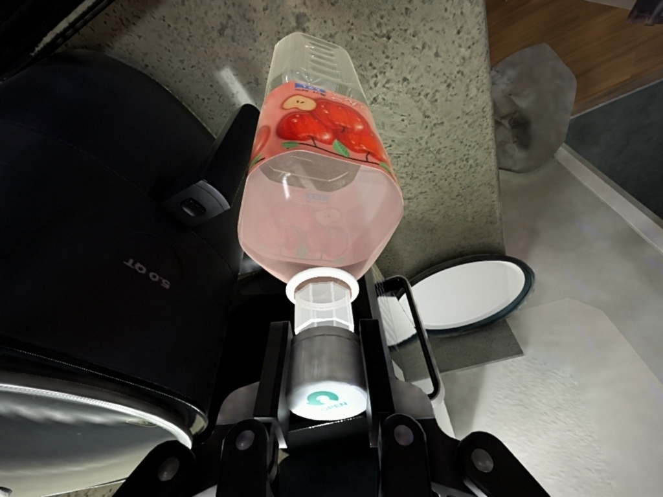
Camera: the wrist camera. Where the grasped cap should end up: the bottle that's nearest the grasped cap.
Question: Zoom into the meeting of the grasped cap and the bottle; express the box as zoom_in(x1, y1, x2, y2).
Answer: zoom_in(280, 280, 410, 410)
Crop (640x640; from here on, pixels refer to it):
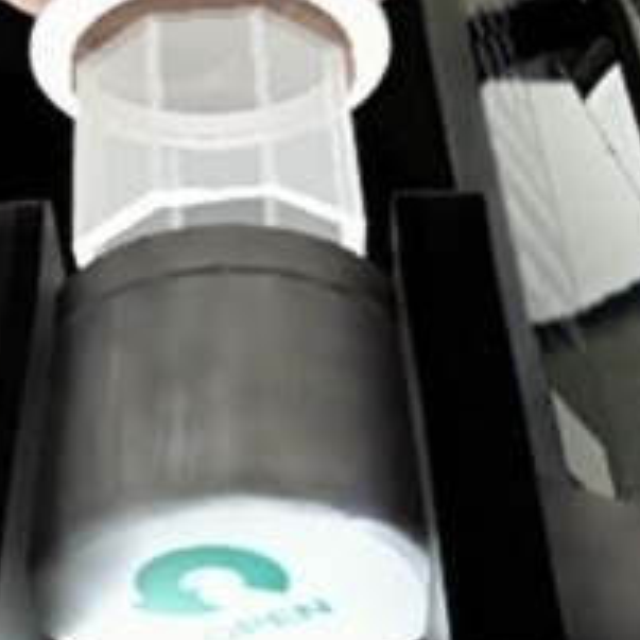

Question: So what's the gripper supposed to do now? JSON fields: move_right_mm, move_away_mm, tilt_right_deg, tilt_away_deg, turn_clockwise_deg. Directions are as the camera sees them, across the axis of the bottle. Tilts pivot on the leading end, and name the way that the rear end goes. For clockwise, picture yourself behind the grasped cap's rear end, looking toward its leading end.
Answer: {"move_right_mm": -0.3, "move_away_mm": -3.8, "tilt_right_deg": 3, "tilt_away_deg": 10, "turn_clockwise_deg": 0}

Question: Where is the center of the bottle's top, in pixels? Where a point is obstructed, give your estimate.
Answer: (222, 262)

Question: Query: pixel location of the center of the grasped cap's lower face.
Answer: (231, 343)

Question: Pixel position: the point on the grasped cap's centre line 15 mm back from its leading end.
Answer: (231, 521)

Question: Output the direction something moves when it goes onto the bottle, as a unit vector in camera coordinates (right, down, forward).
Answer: [-0.07, -0.73, 0.68]

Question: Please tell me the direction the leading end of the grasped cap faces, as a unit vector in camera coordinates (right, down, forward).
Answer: [-0.01, -0.61, 0.79]

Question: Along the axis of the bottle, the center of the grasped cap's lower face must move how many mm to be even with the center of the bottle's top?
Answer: 5 mm

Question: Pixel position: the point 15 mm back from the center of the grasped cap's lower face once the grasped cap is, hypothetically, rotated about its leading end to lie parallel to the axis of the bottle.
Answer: (244, 534)

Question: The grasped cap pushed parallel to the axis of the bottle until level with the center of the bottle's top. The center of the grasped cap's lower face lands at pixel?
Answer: (227, 283)

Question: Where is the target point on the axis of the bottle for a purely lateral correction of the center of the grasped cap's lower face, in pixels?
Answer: (226, 322)
